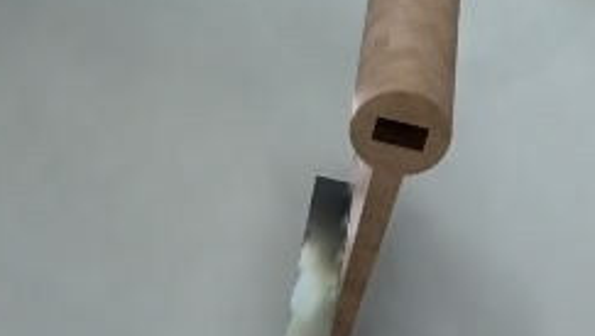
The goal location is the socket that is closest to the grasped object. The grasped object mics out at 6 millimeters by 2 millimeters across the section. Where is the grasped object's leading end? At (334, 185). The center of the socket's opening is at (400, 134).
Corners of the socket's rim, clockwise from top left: (377, 116), (429, 129), (422, 152), (370, 139)
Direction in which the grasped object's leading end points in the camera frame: [0.08, -0.52, 0.85]
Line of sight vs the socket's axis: 34°
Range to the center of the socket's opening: 28.1 cm
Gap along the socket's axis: 24 mm
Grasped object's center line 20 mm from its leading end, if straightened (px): (321, 268)
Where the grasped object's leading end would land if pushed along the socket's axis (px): (347, 99)

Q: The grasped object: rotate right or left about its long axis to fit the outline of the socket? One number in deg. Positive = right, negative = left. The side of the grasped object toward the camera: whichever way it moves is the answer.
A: 1

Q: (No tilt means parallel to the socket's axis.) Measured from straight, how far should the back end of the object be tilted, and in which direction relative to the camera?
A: 2°, away from the camera

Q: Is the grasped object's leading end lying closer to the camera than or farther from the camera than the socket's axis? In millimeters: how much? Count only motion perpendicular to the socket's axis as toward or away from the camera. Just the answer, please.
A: 5 mm closer

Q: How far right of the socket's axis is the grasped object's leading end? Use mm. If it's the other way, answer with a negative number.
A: -9

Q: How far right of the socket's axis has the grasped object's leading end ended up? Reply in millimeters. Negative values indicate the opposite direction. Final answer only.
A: -9
